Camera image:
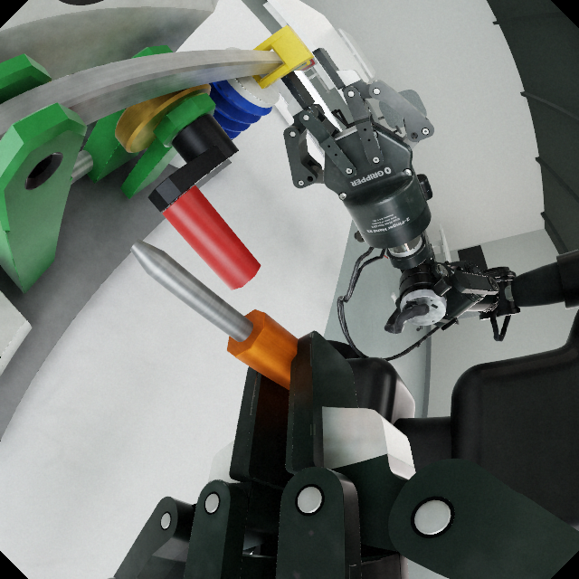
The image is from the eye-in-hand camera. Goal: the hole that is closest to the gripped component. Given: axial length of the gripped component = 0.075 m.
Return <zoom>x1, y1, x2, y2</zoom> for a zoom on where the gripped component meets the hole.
<zoom>0, 60, 330, 390</zoom>
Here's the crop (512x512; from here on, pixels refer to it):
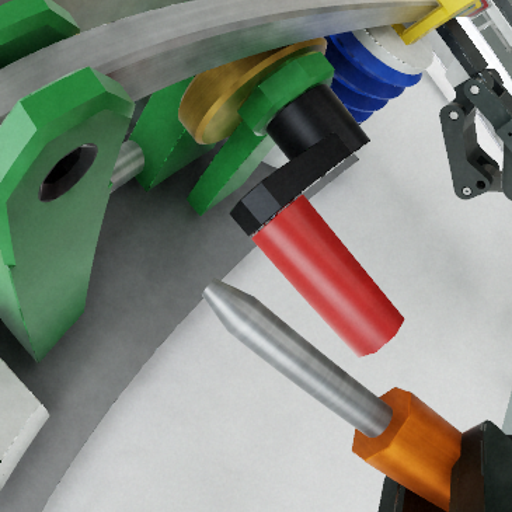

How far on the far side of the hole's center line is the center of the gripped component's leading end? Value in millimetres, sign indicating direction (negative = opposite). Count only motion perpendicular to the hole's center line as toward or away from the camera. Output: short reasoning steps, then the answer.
Leading end at [207, 286], hole at [68, 172]
Gap along the axis ≈ 26.5 mm
Pushed straight in, it lands at [94, 145]
Its miss has a component of 2.4 px toward the camera
Scale that way ≈ 2.74 px/mm
Offset = 2.4 / 2.74 = 0.9 mm
Answer: -0.9

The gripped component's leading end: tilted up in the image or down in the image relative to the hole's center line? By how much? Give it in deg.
7° down

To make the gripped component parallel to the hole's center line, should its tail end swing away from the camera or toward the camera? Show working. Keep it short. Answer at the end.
Leading end at [207, 286]
50 mm back along its center line: [447, 469]
If it were straight, that would be at [423, 494]
The difference has a component of 5.0 px toward the camera
At about 3.62 px/mm, that's 5.0 / 3.62 = 1.4 mm
Its tail end leans asin(1.4 / 50) = 2° that way, so its leading end points away from the camera
Answer: Away

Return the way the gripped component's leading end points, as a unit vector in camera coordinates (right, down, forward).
[-0.63, -0.59, -0.50]

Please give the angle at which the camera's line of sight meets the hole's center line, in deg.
66

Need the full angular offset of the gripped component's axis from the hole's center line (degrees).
7
